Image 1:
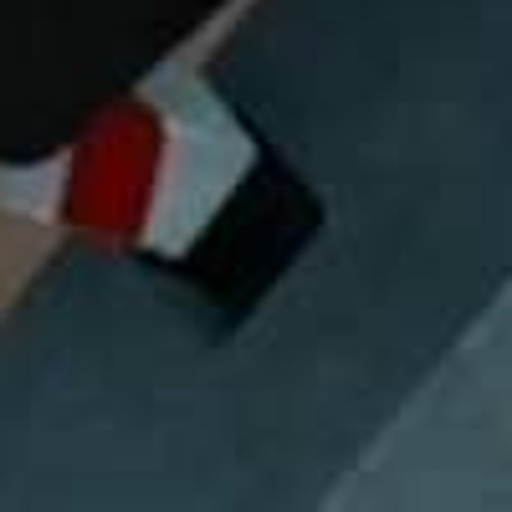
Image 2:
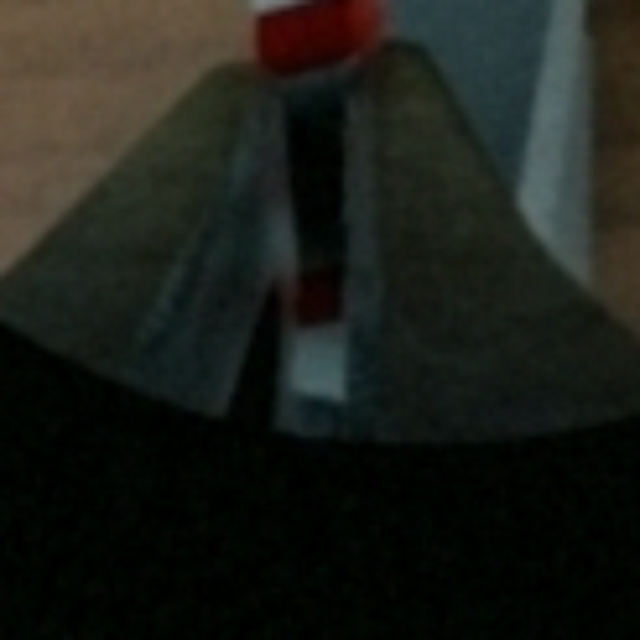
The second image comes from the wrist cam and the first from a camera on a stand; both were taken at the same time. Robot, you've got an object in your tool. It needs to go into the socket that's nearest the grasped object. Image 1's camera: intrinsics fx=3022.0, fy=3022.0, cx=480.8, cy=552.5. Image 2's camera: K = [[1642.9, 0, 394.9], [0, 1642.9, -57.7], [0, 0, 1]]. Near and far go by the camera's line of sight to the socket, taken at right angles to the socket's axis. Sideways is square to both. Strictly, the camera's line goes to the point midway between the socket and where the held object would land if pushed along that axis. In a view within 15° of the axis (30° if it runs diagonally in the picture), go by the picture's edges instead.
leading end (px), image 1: (190, 165)
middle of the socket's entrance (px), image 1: (224, 231)
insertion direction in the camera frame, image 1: [0.56, 0.23, 0.80]
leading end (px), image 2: (344, 367)
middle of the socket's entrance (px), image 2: (372, 389)
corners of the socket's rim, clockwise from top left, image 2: (326, 331), (443, 348), (422, 451), (298, 432)
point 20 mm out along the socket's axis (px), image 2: (362, 217)
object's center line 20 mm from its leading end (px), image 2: (329, 158)
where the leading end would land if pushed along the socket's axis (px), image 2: (348, 415)
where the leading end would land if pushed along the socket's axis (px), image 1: (271, 207)

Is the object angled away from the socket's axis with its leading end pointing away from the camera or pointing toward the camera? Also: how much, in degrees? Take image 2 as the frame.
6.6° toward

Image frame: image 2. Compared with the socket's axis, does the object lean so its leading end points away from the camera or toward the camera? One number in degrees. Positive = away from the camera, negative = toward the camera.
-6.6

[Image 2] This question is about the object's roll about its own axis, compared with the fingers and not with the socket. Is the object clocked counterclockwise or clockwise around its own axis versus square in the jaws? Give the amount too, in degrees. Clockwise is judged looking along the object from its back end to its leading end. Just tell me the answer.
14.3° clockwise

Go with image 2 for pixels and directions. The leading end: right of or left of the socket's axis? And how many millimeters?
2.0 mm left

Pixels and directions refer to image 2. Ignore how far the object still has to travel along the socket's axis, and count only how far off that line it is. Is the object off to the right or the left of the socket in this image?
The left

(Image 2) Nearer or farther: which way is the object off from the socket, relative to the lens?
Nearer

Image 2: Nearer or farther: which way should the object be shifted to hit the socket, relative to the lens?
Farther

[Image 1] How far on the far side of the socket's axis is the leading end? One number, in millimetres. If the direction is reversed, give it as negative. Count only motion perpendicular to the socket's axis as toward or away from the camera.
-2.0

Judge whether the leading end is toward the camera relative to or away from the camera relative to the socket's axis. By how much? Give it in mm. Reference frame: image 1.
2.0 mm toward

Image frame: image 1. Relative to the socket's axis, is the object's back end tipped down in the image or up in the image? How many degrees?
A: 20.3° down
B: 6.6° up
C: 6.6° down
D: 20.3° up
C

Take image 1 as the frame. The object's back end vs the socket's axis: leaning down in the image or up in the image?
down
